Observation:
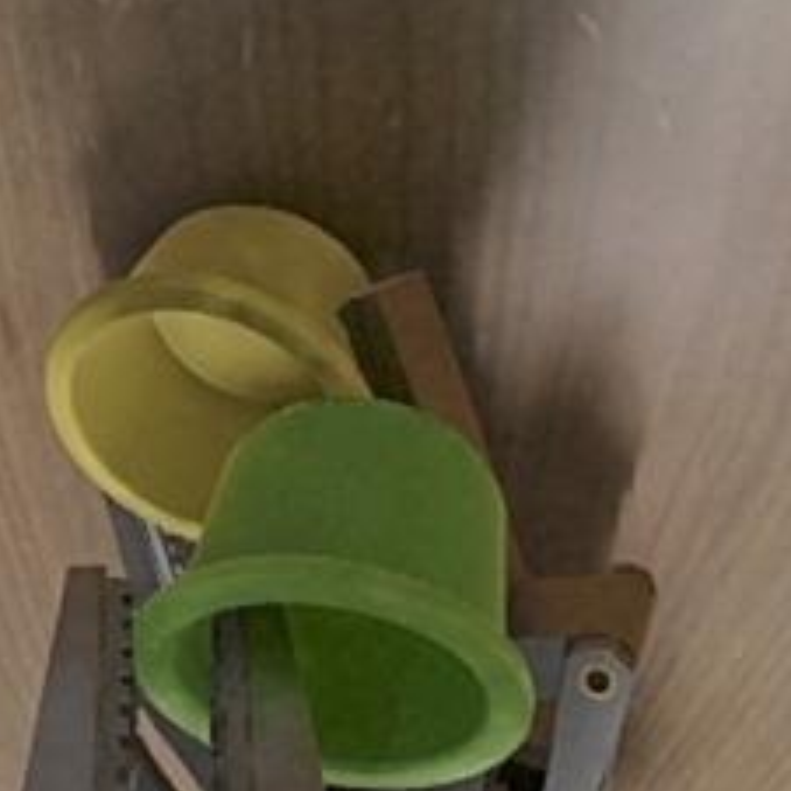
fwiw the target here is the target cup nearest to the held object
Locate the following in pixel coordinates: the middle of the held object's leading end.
[365, 488]
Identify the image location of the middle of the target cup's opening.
[202, 431]
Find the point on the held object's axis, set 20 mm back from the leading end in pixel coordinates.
[344, 605]
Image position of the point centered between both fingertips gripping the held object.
[172, 646]
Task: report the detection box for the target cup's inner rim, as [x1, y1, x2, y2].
[70, 311, 345, 531]
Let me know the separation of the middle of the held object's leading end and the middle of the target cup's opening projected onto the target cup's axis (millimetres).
9.2
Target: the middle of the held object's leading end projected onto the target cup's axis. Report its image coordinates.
[184, 472]
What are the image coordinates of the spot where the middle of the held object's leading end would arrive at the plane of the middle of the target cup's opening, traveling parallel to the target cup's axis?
[377, 444]
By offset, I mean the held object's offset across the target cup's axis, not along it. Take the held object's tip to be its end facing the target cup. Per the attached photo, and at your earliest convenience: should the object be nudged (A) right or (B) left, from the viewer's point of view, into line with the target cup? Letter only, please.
B
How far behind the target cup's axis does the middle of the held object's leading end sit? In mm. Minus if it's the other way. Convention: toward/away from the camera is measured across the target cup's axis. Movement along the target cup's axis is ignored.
-10.7
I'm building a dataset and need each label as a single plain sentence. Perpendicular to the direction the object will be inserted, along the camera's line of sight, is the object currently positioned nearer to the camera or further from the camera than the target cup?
It is positioned nearer to the camera.
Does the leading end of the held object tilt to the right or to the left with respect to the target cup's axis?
left
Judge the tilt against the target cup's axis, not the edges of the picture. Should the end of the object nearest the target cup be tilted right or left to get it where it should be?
right
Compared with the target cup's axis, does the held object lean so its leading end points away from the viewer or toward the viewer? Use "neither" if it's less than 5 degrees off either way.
neither
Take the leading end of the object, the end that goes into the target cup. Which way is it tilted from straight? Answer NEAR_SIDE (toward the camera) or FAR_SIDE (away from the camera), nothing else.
NEAR_SIDE
